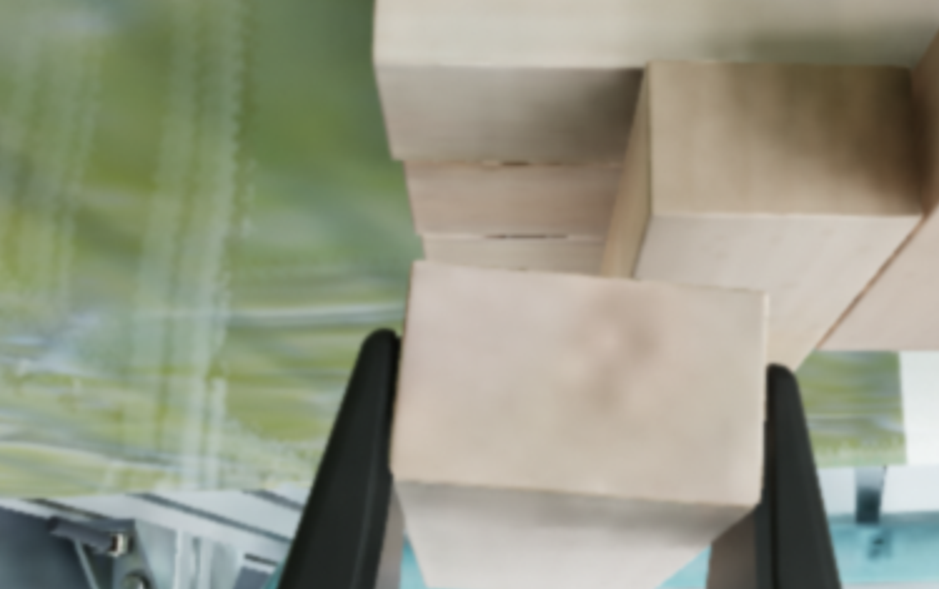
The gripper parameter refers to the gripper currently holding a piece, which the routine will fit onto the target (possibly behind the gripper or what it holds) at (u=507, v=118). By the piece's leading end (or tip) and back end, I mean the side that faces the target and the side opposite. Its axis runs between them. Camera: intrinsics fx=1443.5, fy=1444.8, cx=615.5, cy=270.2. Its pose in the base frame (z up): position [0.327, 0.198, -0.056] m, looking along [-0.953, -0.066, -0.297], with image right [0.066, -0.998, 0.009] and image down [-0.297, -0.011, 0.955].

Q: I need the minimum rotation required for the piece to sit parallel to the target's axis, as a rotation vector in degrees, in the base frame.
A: [4, 0, 0]
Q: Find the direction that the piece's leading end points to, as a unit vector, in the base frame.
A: [-0.01, -0.07, -1.00]
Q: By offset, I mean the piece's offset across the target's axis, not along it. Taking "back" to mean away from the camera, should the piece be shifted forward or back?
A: back
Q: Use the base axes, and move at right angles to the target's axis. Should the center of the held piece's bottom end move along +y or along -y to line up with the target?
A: +y
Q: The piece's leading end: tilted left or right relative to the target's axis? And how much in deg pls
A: 4° right
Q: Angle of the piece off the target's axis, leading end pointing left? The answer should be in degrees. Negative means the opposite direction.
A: -4
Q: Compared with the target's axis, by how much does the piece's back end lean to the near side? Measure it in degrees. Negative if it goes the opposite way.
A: 0
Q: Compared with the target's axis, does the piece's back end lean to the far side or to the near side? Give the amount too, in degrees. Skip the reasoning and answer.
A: 0°
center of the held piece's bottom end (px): (560, 395)
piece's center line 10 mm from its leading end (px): (551, 505)
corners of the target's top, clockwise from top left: (368, 59), (648, 67), (624, 167), (386, 161)
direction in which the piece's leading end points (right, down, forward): [0.06, -0.95, 0.31]
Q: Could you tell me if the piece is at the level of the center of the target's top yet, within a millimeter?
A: no
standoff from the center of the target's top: 28.1 mm
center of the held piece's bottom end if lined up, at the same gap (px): (503, 399)
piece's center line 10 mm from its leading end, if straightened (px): (559, 505)
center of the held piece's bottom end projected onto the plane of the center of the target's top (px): (560, 111)
